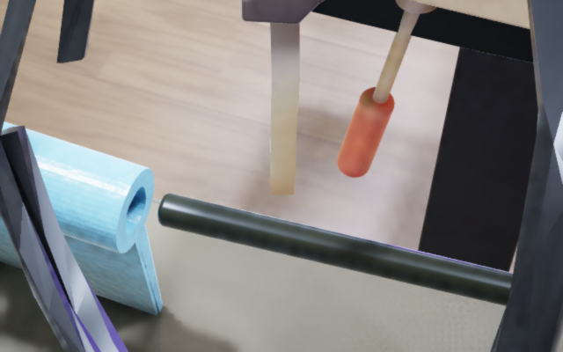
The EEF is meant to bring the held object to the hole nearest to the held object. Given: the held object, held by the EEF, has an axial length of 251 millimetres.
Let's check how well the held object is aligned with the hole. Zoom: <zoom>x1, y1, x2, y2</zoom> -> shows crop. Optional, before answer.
<zoom>120, 120, 290, 290</zoom>
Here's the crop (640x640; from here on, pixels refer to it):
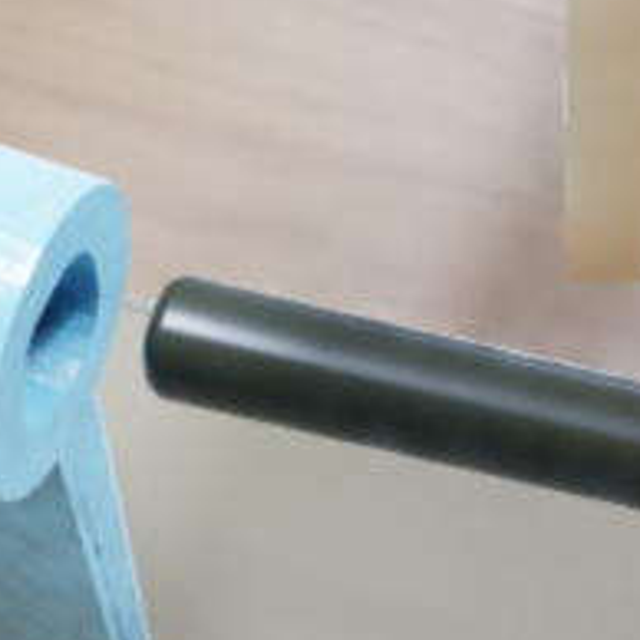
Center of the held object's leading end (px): (153, 332)
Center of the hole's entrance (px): (60, 342)
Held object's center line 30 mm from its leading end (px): (588, 433)
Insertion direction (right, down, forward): [-0.93, -0.29, 0.20]
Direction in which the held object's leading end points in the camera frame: [-0.97, -0.22, 0.14]
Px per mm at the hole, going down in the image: 14.8
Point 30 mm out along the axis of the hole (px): (471, 477)
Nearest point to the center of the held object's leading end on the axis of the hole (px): (156, 374)
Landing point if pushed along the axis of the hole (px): (56, 300)
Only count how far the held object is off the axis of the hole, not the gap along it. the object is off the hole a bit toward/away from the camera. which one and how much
toward, 4 mm
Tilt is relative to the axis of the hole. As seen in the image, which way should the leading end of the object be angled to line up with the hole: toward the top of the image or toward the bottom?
top
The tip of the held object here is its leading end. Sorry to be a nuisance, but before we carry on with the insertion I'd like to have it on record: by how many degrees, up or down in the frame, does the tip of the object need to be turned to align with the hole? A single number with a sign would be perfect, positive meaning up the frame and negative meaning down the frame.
+5°
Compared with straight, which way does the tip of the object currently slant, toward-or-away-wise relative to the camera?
Toward the camera
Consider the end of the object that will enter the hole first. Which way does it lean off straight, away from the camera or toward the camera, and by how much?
Toward the camera, 3°
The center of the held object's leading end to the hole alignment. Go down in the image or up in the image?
Down
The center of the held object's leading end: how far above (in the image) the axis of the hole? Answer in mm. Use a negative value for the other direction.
+3
